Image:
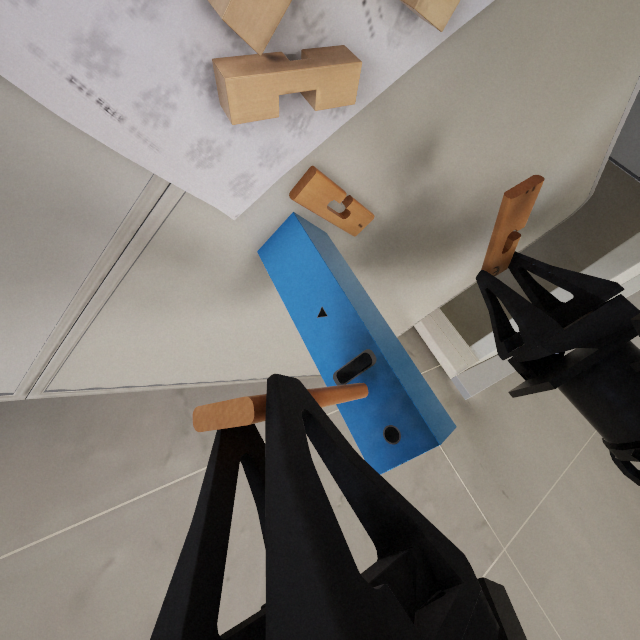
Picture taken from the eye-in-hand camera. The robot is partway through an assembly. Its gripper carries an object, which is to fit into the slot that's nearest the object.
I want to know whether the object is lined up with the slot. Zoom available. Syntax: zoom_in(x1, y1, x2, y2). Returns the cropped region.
zoom_in(230, 190, 510, 470)
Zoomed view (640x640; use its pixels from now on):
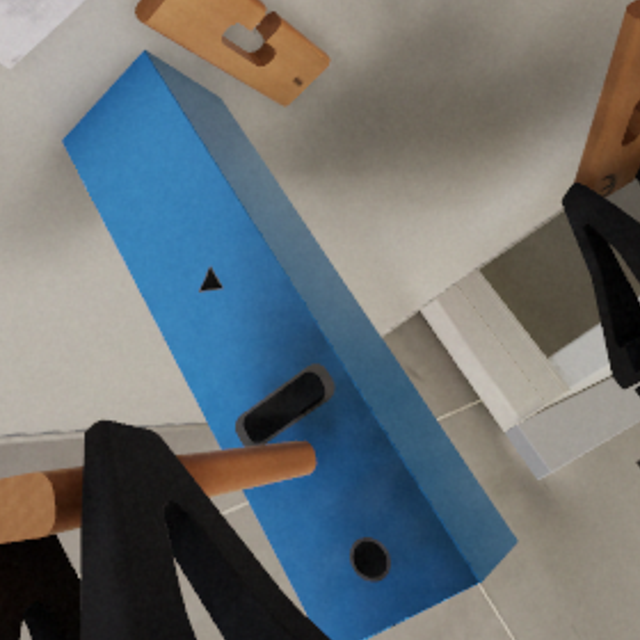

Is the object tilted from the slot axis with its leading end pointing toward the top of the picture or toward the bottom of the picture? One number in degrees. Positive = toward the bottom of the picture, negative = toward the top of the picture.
+1

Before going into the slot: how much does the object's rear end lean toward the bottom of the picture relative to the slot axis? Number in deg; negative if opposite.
-1

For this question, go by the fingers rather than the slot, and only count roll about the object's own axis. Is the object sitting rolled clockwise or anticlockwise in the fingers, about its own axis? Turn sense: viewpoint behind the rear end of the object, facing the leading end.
Clockwise

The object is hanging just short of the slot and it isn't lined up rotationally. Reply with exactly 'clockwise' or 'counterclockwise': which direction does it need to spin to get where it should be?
counterclockwise

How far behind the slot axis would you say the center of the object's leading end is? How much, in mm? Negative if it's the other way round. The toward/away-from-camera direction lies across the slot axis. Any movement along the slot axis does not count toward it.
-4

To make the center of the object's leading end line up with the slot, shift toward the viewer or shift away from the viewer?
Away

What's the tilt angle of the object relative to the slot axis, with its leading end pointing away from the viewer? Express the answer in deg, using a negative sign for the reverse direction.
+3

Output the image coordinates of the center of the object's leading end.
(264,464)

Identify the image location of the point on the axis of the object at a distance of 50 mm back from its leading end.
(152,484)

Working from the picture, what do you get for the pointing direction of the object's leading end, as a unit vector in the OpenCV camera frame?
[0.50, 0.13, 0.85]

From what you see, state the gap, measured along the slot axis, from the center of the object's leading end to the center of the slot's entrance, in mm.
22 mm

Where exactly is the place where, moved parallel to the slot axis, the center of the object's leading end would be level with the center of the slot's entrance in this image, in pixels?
(302,456)
